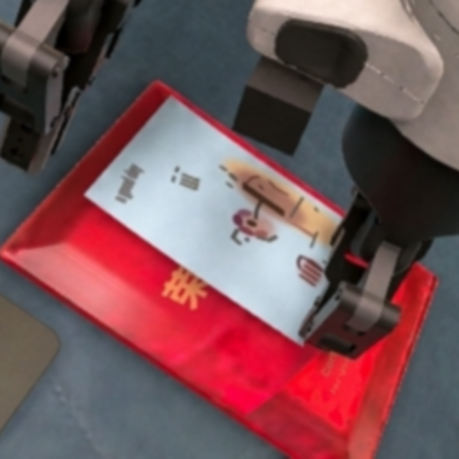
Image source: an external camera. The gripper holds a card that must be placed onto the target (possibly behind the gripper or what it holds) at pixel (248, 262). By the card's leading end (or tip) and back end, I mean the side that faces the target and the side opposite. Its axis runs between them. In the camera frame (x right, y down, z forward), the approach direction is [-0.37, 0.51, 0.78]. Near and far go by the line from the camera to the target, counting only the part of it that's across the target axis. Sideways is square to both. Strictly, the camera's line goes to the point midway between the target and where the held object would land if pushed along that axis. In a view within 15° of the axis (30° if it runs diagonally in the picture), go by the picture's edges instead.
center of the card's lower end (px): (255, 231)
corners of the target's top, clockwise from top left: (167, 103), (415, 278), (347, 454), (45, 243)
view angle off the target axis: 34 degrees
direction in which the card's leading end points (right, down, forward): [-0.35, 0.50, 0.79]
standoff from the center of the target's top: 9 mm
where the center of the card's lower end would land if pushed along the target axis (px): (249, 238)
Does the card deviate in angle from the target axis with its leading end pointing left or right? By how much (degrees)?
0 degrees
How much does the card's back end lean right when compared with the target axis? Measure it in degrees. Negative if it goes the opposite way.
0
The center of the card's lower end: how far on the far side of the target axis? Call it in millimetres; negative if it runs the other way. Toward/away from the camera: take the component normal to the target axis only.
13
